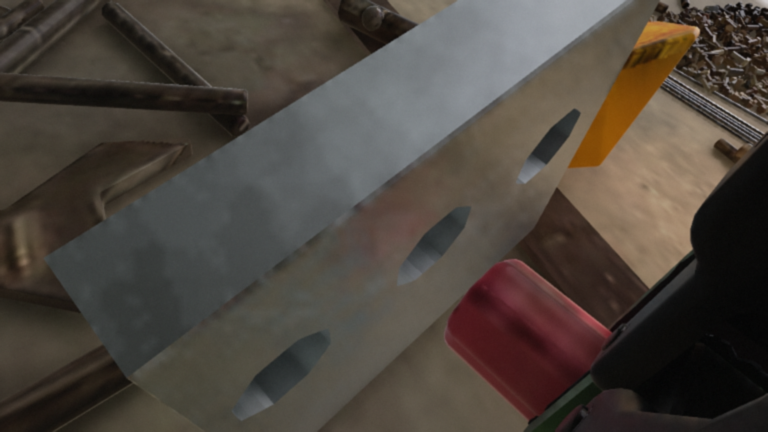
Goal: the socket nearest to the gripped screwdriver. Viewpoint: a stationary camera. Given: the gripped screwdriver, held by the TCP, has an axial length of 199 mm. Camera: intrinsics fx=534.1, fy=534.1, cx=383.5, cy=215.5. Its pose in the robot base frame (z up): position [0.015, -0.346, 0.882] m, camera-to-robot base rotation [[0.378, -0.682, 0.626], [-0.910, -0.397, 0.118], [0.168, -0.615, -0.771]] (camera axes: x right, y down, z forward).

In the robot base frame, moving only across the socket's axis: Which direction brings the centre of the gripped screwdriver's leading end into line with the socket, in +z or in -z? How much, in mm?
3 mm -z
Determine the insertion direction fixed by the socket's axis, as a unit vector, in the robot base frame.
[0.40, 0.92, 0.00]
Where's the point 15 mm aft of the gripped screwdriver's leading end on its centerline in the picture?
[530, 342]
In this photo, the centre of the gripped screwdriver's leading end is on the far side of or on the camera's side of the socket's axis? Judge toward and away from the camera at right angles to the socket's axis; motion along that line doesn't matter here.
Camera's side
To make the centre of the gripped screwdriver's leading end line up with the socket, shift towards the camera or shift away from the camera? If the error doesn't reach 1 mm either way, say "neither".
Away
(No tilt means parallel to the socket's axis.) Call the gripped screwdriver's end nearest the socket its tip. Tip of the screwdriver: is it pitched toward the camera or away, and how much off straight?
Away, 2°
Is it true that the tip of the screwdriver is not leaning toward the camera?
Yes
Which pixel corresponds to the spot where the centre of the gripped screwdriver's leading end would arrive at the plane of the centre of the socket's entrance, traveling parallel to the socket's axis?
[423, 248]
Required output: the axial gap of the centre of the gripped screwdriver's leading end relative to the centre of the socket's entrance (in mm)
15
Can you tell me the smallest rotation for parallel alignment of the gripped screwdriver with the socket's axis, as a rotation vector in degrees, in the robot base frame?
[3, -1, -1]
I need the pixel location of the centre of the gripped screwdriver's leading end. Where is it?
[474, 295]
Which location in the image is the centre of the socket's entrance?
[434, 246]
